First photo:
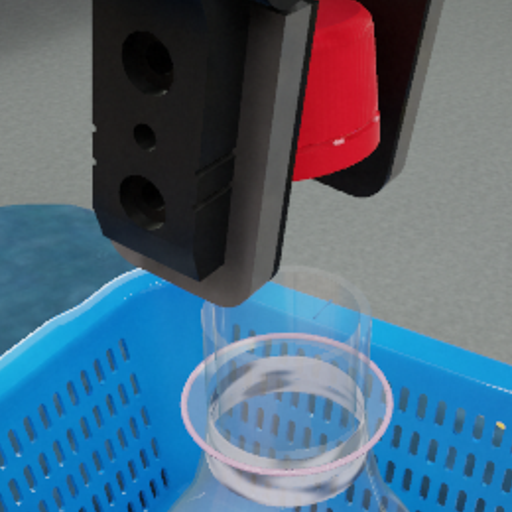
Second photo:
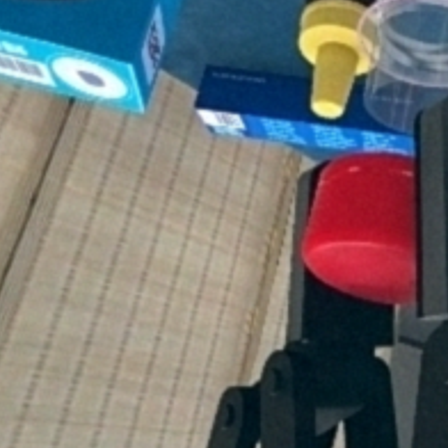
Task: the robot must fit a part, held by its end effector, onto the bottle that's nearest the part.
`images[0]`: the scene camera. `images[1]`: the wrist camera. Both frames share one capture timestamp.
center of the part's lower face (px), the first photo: (265, 144)
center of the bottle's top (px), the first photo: (286, 312)
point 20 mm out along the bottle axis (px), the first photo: (285, 190)
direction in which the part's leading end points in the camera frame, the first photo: [0.06, 0.85, 0.52]
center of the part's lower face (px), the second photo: (398, 197)
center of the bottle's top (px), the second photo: (420, 109)
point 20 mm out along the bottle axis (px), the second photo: (408, 193)
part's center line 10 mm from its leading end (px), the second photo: (388, 243)
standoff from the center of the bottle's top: 2.4 cm
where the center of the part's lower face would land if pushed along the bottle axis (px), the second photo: (414, 92)
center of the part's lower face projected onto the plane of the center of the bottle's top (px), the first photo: (269, 288)

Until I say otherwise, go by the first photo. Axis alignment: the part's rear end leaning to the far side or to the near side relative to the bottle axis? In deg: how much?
8 deg to the far side

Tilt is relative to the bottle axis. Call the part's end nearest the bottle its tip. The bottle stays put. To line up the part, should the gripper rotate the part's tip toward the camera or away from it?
Rotate the tip 8° away from the camera.

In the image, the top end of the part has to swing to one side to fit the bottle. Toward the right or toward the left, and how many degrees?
Toward the right, 4°

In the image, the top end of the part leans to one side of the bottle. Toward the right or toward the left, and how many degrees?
Toward the left, 4°

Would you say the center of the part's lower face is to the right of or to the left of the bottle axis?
left

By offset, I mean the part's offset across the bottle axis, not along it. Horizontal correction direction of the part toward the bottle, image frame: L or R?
R

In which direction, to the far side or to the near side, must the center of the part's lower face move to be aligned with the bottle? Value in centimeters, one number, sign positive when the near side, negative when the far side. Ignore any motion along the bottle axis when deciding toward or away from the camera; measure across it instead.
0.6

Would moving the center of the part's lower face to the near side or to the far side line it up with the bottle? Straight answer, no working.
near side
